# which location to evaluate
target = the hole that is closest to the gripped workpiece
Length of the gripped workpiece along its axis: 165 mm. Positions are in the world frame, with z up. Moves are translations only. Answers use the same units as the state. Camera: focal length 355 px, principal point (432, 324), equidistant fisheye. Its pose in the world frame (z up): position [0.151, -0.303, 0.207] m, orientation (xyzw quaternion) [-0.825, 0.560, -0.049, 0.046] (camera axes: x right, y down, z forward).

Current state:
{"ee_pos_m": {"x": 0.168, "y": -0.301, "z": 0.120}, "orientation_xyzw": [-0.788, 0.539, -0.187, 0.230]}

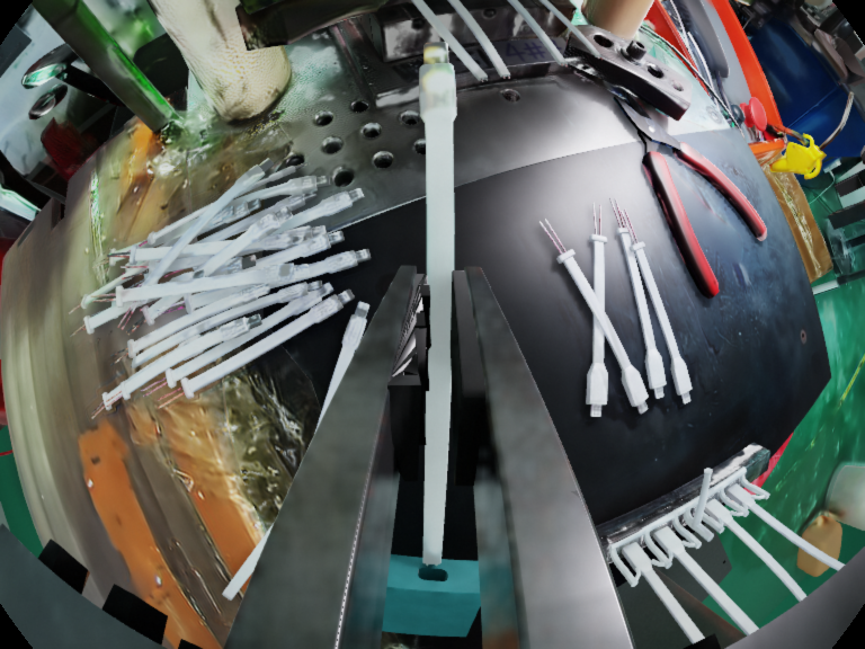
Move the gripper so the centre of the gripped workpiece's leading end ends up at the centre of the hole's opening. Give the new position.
{"x": 0.166, "y": -0.302, "z": 0.123}
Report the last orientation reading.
[-0.788, 0.539, -0.187, 0.230]
